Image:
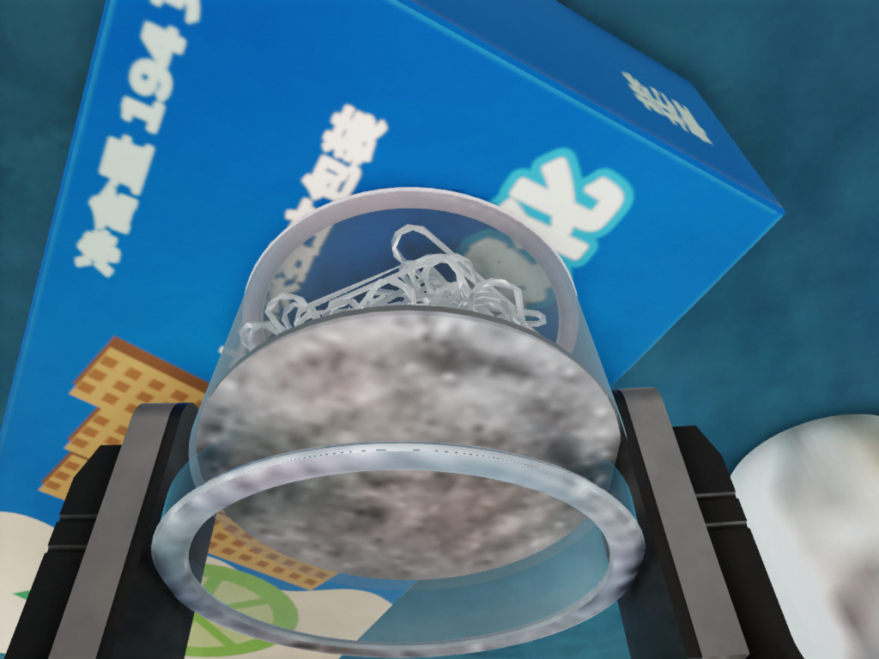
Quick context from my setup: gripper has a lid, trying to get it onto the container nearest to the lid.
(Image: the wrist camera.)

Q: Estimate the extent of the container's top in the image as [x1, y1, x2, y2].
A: [190, 305, 626, 582]

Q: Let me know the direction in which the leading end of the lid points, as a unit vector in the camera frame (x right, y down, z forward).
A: [-0.02, -0.74, 0.67]

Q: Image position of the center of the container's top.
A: (410, 471)

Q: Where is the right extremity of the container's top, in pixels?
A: (622, 472)

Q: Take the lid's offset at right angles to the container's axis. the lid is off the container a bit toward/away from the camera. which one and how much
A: away, 4.0 mm

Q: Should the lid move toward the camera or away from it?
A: toward

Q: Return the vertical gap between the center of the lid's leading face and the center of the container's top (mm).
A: 7.3 mm

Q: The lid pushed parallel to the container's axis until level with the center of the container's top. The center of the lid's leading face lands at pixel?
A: (403, 489)

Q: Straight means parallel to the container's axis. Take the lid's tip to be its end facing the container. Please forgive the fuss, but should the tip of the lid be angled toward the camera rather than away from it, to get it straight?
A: No

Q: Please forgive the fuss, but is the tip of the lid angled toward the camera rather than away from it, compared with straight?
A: Yes

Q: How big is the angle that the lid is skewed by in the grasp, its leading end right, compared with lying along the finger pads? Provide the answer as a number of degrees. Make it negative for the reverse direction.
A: 1

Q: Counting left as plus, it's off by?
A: 1.0 mm

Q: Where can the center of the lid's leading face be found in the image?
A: (402, 534)
